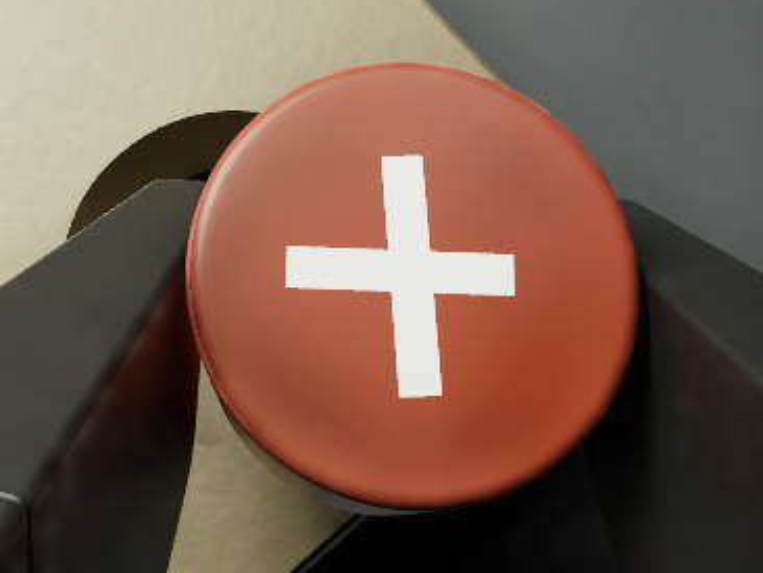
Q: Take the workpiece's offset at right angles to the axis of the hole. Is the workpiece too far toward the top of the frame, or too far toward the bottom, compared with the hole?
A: Too far toward the bottom

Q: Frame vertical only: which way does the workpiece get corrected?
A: Toward the top

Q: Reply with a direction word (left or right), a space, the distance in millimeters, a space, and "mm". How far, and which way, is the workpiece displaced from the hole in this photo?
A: right 12.7 mm

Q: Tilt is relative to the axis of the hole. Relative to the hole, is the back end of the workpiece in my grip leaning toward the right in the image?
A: Yes

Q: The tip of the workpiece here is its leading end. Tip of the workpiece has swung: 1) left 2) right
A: 1
